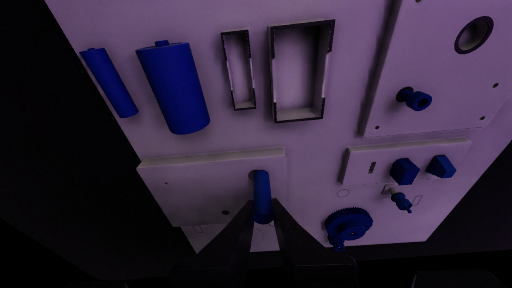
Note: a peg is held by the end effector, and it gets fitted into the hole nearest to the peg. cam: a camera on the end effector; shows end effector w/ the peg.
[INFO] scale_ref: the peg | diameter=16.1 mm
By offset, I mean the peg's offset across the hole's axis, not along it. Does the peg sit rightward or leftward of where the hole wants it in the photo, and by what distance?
Rightward, 5 mm
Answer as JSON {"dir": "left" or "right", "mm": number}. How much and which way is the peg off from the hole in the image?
{"dir": "right", "mm": 5}
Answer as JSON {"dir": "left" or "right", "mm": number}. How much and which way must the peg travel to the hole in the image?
{"dir": "left", "mm": 5}
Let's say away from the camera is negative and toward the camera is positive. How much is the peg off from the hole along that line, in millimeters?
+2 mm
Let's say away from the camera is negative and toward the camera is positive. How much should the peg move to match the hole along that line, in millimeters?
-2 mm
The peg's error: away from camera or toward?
Toward the camera.
